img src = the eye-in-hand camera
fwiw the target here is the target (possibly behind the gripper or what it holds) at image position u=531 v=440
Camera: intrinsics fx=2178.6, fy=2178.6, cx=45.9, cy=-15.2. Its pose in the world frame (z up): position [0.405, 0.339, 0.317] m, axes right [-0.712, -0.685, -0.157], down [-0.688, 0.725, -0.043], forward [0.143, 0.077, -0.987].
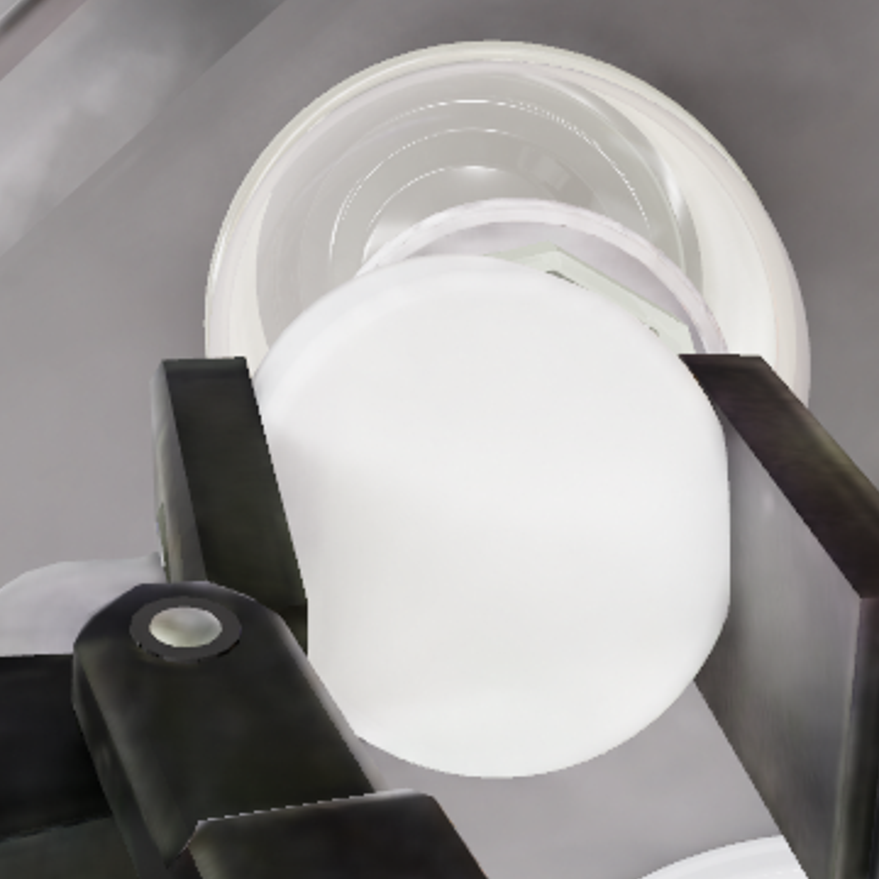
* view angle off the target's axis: 10°
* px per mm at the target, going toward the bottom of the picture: 13.2

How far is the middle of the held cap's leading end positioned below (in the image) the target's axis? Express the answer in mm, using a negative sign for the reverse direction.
+3

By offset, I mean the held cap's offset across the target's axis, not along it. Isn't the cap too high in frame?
No
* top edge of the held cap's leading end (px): (454, 253)

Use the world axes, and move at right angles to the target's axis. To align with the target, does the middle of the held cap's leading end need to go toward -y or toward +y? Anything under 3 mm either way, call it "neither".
-y

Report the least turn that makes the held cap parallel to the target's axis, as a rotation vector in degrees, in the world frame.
[-7, 4, 0]

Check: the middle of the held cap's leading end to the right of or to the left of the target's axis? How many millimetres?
left, 6 mm

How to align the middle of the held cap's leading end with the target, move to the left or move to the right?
right

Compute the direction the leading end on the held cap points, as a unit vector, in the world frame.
[0.08, 0.12, -0.99]

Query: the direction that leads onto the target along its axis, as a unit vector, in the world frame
[0.00, 0.00, -1.00]
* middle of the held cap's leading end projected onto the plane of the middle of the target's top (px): (455, 472)
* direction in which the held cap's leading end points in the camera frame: [0.01, 0.08, 1.00]
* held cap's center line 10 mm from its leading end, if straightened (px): (462, 515)

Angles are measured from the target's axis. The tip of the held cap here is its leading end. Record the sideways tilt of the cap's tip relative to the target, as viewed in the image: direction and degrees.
Left, 8°

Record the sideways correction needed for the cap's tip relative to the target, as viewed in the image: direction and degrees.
Right, 8°

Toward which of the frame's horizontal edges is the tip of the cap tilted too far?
Toward the bottom edge

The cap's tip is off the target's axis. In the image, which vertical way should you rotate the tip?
Up
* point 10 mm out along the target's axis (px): (540, 463)
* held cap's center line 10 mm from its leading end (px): (483, 510)
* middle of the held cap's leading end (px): (458, 489)
